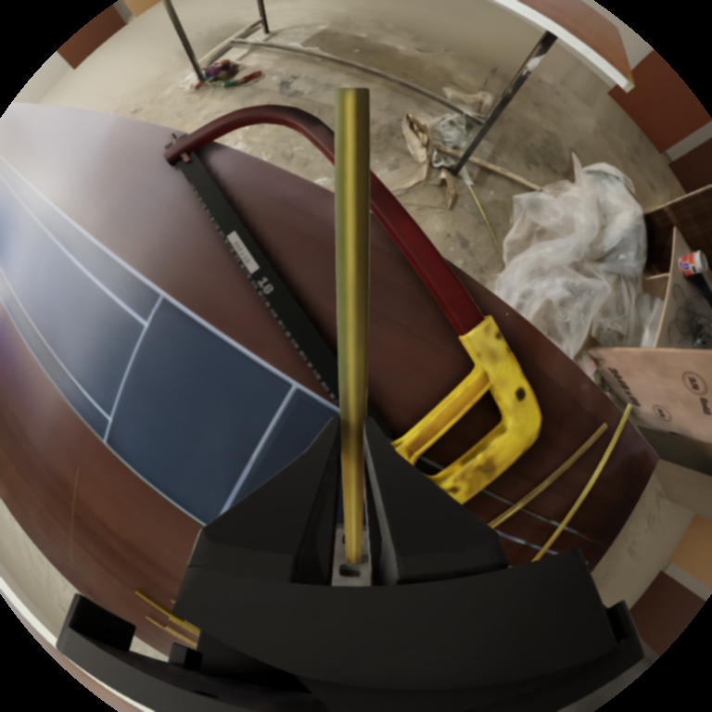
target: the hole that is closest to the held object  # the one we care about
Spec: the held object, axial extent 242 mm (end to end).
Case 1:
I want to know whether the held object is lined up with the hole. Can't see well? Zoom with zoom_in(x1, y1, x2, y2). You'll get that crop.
zoom_in(280, 520, 380, 620)
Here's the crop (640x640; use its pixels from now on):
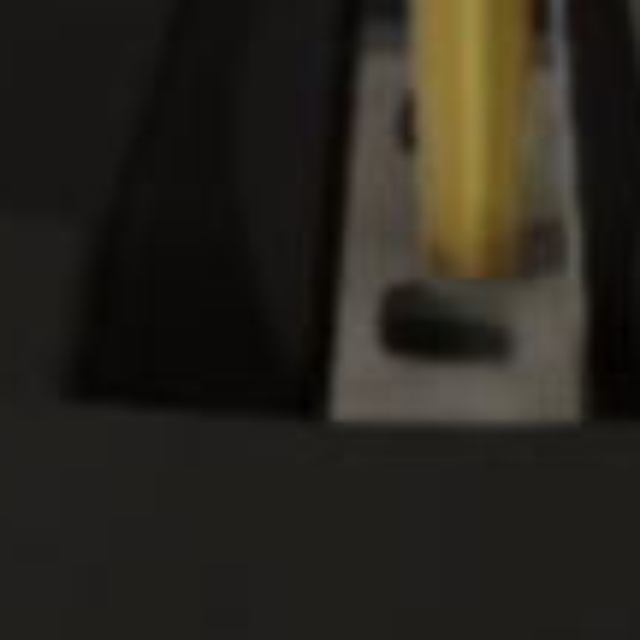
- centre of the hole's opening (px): (451, 321)
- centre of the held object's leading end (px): (469, 259)
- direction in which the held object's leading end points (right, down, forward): [0.00, 0.90, 0.44]
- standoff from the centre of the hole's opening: 2 mm
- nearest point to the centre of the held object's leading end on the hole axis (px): (453, 314)
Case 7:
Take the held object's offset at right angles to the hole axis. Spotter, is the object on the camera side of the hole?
No
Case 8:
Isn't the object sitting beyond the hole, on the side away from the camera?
Yes
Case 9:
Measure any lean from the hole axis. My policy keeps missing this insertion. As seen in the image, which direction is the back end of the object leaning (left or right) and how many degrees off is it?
Left, 5.6 degrees
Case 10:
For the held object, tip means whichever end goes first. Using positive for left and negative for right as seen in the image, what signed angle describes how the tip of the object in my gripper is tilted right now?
-5.6°
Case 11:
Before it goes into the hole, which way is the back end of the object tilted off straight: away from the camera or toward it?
The back end is tilted 3.1° toward the camera.
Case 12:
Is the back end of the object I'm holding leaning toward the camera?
Yes.
